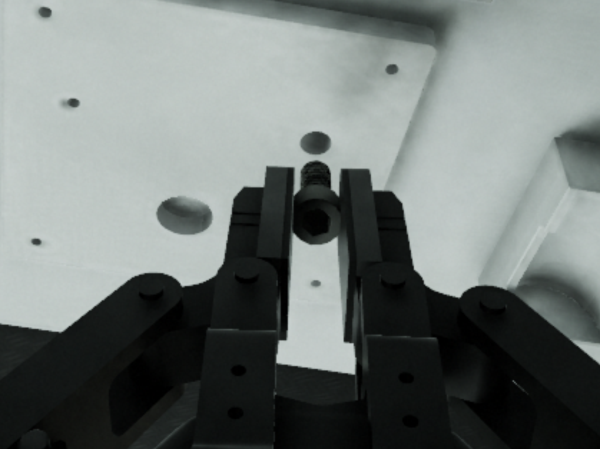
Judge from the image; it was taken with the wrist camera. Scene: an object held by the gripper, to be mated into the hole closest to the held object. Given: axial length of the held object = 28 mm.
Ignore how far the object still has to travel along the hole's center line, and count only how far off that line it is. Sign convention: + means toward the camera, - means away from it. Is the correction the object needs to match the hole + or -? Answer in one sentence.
The correction is -.
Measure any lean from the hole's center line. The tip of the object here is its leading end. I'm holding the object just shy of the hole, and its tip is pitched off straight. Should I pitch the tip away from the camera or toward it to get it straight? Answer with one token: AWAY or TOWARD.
TOWARD
